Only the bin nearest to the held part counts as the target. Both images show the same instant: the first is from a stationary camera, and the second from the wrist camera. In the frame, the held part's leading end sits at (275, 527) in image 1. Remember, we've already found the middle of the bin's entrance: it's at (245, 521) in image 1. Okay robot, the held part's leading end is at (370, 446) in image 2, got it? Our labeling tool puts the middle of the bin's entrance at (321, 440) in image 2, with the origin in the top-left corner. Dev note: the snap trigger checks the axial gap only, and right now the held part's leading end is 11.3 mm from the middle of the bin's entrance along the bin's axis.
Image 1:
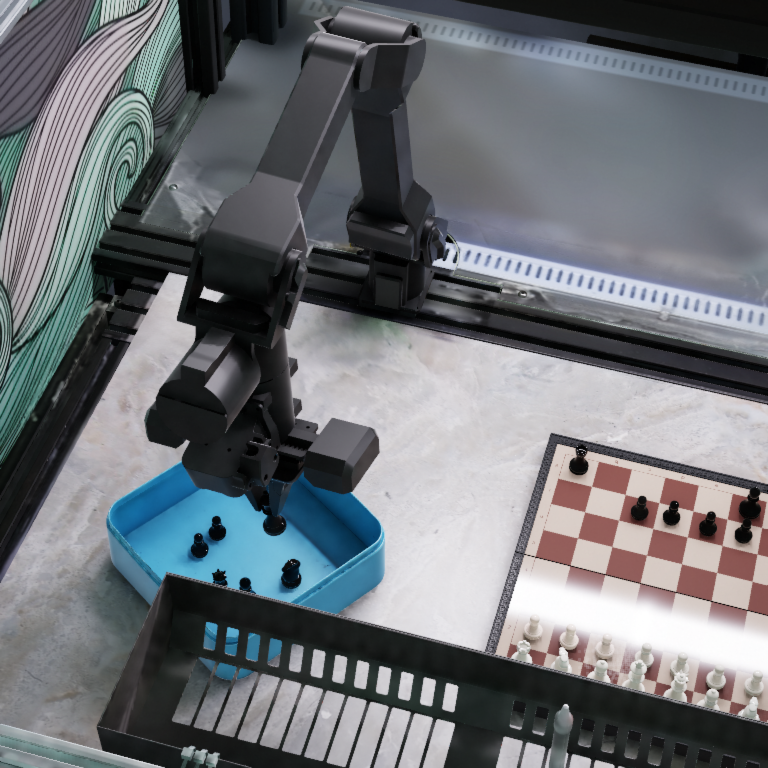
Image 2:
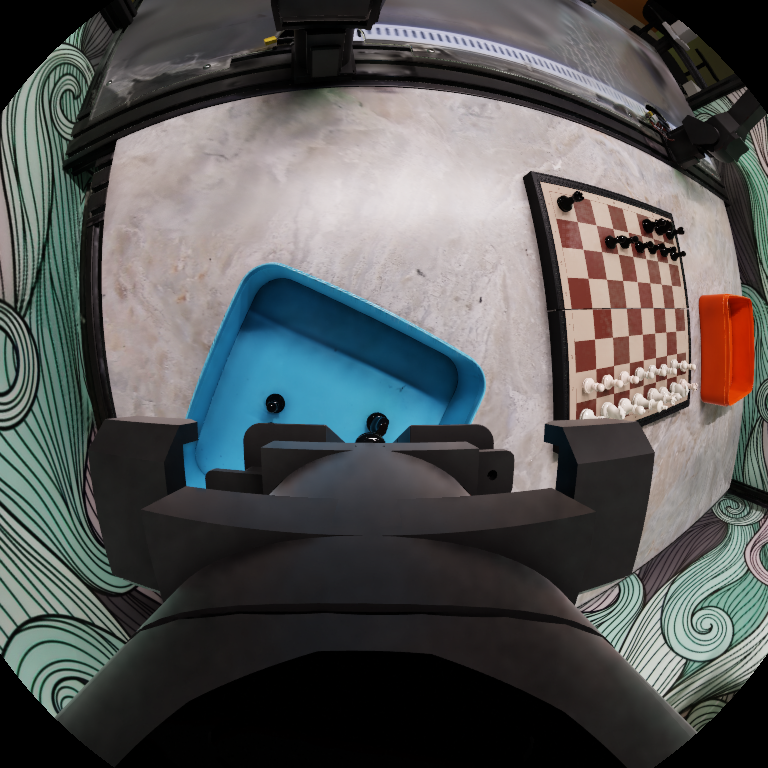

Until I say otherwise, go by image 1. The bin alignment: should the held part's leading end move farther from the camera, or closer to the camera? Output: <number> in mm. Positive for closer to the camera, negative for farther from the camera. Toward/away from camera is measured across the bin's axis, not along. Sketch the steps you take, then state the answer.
Image 1: leading end at (275, 527), bin at (245, 521)
Image 2: leading end at (370, 446), bin at (321, 440)
Let g be the gap along the axis, d the offset away from image 1's camera, and s the offset to the right in image 1
s ≈ 25.3 mm
In image 1 it looks -6.3 mm out along the axis: 0.61 g + 0.79 d - 0.01 s = -6.3
In image 2 it looks 2.1 mm out along the axis: 0.28 g - 0.79 d - 0.55 s = 2.1
Solving: g = 11.2 mm, d = -16.3 mm
=> -16.3
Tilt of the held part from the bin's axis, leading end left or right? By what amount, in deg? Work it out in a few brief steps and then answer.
Leading end at (275, 527)
30 mm back along its center line: (269, 505)
If it were straight, that would be at (274, 505)
The difference has a component of 5.2 px left
At about 1.2 px/mm, that's 5.2 / 1.2 = 4.3 mm
Its rear end leans asin(4.3 / 30) = 8° that way, so its leading end points right
=> Right, 8 degrees
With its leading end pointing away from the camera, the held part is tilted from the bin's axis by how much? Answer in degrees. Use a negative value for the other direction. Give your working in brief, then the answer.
Leading end at (275, 527)
30 mm back along its center line: (269, 505)
If it were straight, that would be at (274, 505)
The difference has a component of 0.7 px farther from the camera
At about 0.95 px/mm, that's 0.7 / 0.95 = 0.7 mm
Its rear end leans asin(0.7 / 30) = 1° that way, so its leading end points closer to the camera
=> -1
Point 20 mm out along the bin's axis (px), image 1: (244, 507)
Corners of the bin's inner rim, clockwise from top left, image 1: (98, 512), (264, 411), (392, 531), (223, 646)
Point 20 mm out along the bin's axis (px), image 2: (320, 449)
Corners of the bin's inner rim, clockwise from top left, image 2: (256, 253), (494, 370), (384, 580), (165, 495)
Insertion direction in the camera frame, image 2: [-0.17, -0.11, 0.98]
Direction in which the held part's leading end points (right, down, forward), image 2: [-0.03, -0.16, 0.99]
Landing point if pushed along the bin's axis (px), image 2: (367, 441)
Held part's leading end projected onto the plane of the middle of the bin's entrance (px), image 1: (275, 535)
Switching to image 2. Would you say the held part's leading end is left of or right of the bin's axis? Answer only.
Right
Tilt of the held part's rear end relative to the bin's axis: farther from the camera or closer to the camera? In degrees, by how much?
Farther, 2 degrees
